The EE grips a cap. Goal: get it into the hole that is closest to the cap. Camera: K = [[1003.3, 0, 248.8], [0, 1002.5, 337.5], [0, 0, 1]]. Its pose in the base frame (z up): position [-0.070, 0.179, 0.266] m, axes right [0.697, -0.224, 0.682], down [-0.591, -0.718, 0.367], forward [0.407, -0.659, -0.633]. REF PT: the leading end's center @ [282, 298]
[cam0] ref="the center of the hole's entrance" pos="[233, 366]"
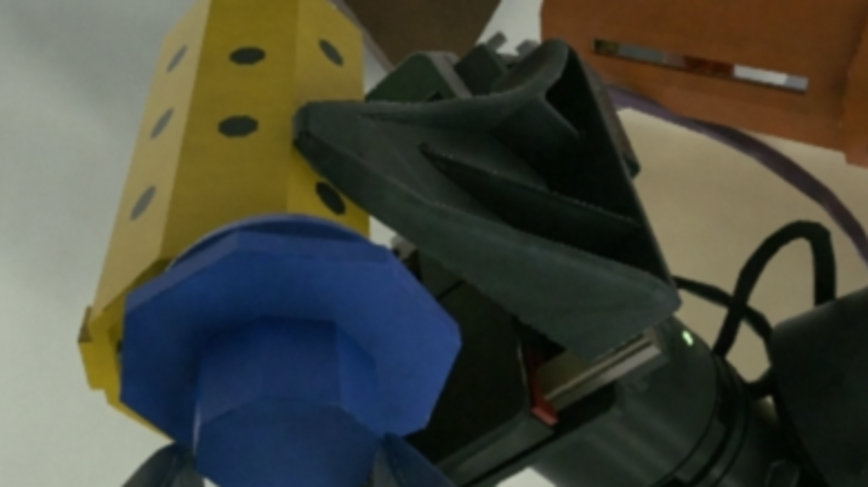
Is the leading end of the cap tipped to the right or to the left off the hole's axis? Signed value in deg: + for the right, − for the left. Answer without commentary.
-4
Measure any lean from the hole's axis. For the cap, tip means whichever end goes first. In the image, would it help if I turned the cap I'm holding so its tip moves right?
Yes
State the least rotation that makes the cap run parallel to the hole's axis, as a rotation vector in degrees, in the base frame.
[-4, -2, -4]
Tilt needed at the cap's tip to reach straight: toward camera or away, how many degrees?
Away, 5°
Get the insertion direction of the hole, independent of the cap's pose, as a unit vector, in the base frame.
[0.74, 0.00, -0.67]
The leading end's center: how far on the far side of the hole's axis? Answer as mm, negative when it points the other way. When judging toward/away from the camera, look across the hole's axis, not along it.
-18
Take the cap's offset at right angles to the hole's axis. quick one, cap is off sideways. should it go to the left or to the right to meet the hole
to the left
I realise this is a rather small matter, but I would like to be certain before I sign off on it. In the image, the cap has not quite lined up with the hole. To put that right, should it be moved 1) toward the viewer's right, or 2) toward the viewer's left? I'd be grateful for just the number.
2
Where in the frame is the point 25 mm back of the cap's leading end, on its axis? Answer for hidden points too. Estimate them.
[285, 432]
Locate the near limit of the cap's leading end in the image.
[292, 208]
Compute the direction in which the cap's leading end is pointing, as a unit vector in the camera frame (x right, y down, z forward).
[0.00, -0.75, 0.67]
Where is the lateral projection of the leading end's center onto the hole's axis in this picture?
[232, 379]
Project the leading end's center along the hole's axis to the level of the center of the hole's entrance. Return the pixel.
[283, 285]
